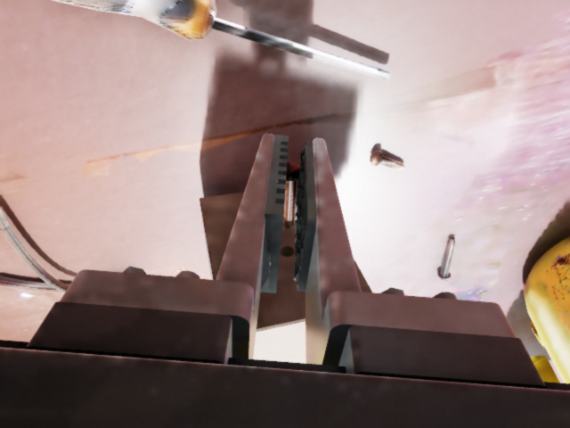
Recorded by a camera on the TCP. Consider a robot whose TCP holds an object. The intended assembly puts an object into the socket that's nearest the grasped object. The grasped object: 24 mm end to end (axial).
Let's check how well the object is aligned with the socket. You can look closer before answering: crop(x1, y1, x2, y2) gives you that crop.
crop(170, 120, 350, 300)
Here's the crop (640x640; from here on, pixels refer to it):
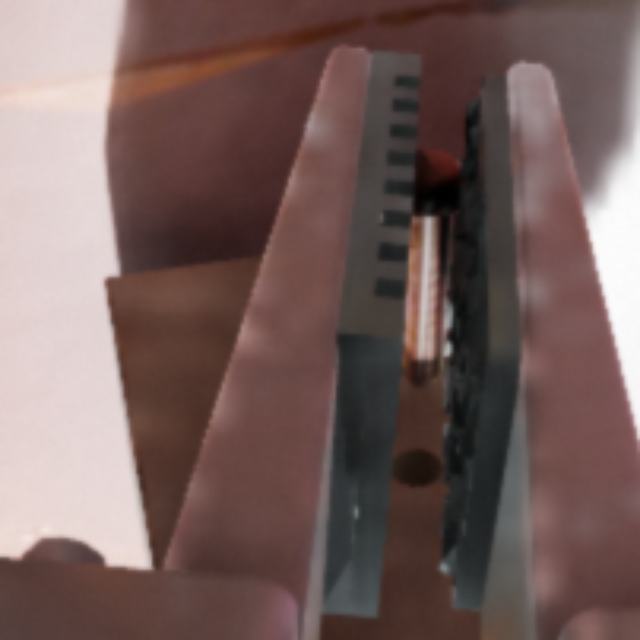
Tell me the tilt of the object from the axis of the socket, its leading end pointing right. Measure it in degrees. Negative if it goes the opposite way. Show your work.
Leading end at x=420, y=381
20 mm back along its center line: x=427, y=205
If it were straight, that would be at x=428, y=203
The difference has a component of 1.1 px left
At about 11.85 px/mm, that's 1.1 / 11.85 = 0.1 mm
Its back end leans asin(0.1 / 20) = 0° that way
So: 0
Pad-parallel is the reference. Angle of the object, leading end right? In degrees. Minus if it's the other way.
+3
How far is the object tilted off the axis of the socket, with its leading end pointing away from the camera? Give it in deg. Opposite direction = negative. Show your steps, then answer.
If it were straight, the object would be seen about 48° from end-on
It's seen about 47° from end-on
Its back end leans 48 - 47 = 1° toward the camera, so its leading end points away from the camera
So: +1
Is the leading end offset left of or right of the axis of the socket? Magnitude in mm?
0.0 mm
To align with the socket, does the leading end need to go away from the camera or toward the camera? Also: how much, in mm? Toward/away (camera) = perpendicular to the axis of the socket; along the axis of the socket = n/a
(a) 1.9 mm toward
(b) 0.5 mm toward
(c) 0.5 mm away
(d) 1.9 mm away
d
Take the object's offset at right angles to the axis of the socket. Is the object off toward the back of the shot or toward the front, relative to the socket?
Toward the front
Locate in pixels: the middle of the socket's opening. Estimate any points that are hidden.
x=416, y=467
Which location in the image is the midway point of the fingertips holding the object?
x=428, y=184
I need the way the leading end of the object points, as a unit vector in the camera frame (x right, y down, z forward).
[-0.02, 0.76, 0.65]
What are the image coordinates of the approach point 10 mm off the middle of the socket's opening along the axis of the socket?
x=420, y=394
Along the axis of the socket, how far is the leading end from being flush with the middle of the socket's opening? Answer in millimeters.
13.3 mm
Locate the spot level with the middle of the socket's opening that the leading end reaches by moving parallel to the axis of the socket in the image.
x=416, y=481
